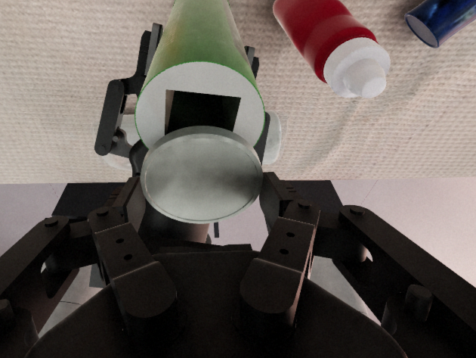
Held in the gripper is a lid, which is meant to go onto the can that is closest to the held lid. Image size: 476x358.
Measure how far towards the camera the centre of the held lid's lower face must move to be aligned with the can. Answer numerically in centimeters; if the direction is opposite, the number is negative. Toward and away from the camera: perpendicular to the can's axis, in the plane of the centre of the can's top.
+3.39
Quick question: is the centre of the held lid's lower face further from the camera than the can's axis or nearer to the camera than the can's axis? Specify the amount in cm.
3.39 cm further
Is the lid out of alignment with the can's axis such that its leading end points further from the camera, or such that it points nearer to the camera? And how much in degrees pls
4° further
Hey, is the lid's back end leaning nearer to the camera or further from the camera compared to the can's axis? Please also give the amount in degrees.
4° nearer
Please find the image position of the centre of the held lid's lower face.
(201, 175)
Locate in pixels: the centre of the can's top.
(199, 125)
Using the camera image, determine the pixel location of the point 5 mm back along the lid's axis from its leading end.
(201, 181)
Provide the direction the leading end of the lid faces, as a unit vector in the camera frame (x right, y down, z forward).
[0.00, -0.63, 0.78]
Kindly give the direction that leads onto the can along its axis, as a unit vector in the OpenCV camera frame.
[0.01, -0.67, 0.74]
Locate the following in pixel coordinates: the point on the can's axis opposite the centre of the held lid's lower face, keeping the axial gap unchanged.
(199, 128)
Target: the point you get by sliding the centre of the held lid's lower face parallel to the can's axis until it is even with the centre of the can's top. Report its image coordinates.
(201, 172)
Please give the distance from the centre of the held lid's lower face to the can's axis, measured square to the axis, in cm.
3.39
